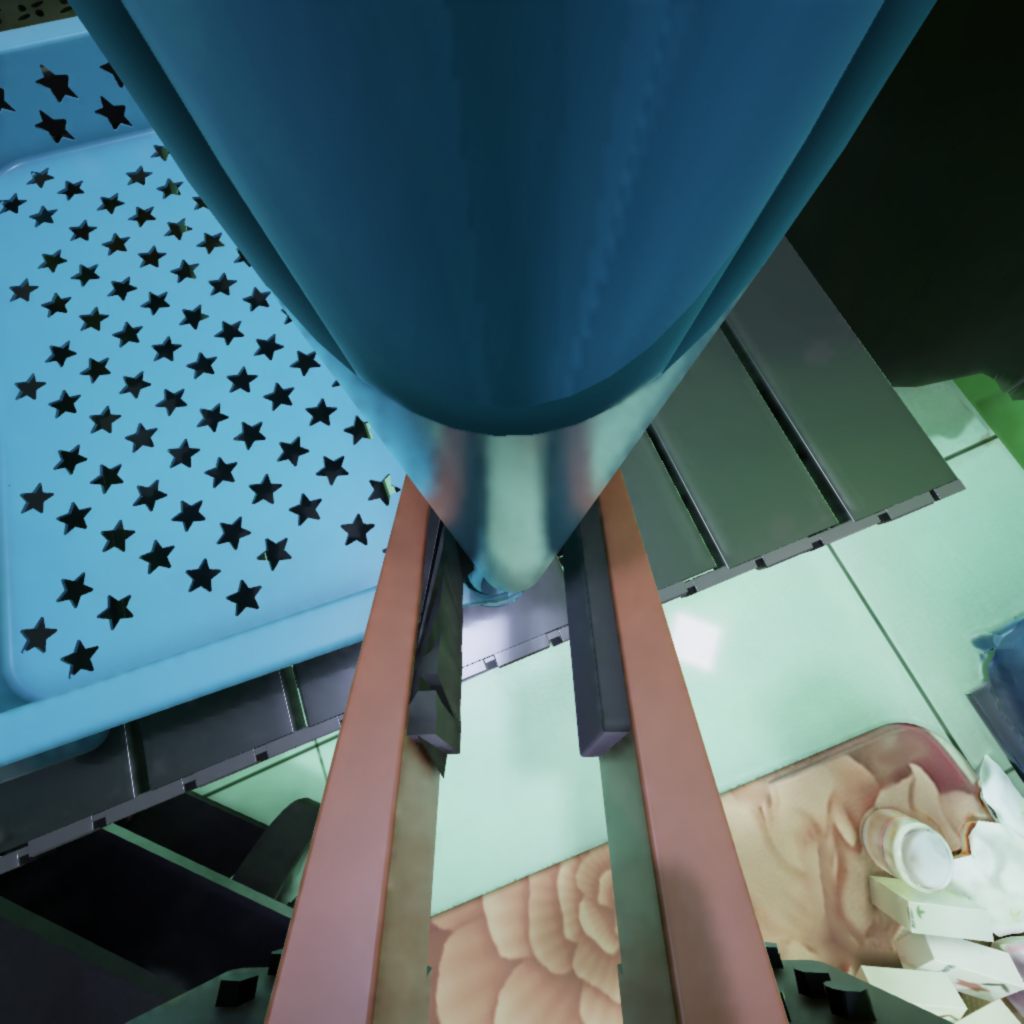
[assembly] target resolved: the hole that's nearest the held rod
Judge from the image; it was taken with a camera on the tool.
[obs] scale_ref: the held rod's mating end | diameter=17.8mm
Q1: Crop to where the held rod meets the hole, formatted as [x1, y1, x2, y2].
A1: [410, 460, 610, 660]
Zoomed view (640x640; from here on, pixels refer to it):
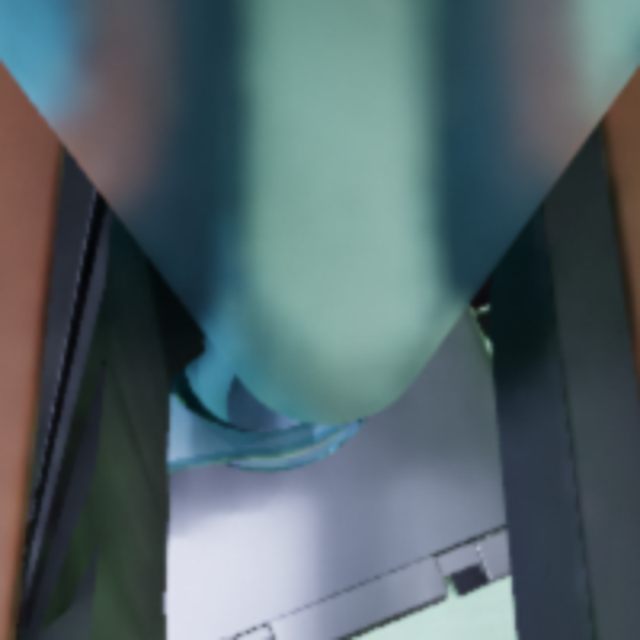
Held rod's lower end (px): (327, 319)
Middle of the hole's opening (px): (258, 315)
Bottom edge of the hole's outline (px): (257, 431)
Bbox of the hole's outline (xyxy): [144, 204, 373, 430]
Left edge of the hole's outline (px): (143, 314)
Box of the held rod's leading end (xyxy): [221, 216, 432, 426]
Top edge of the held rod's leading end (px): (327, 215)
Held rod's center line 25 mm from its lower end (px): (326, 262)
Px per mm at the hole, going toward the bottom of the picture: 11.7
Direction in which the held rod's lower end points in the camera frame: [0.00, 0.25, 0.97]
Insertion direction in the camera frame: [0.00, 0.27, 0.96]
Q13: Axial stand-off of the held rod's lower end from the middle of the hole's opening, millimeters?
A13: Hard to tell when looking along the axis: roughly 0 to 11 mm. A side view would settle it.
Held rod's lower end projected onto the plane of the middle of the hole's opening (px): (327, 323)
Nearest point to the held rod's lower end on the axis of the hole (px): (257, 311)
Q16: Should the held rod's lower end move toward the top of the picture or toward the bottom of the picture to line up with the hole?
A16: Up
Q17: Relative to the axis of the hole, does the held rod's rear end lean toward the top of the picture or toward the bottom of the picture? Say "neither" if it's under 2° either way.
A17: neither
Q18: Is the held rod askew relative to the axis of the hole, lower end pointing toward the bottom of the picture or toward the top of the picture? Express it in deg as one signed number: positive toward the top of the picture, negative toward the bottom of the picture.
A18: 1
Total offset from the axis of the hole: 5.8 mm
